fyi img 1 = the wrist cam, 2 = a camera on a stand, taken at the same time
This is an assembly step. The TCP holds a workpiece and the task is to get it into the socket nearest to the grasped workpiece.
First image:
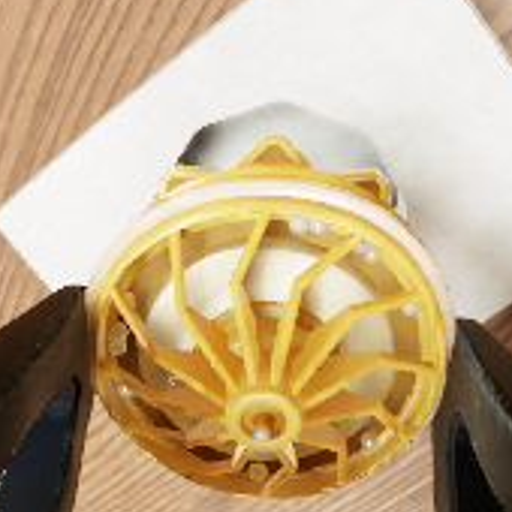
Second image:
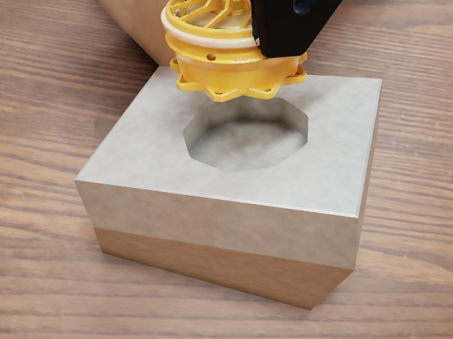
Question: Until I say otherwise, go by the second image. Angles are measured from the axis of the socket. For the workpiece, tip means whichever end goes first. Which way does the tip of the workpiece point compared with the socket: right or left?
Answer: Left
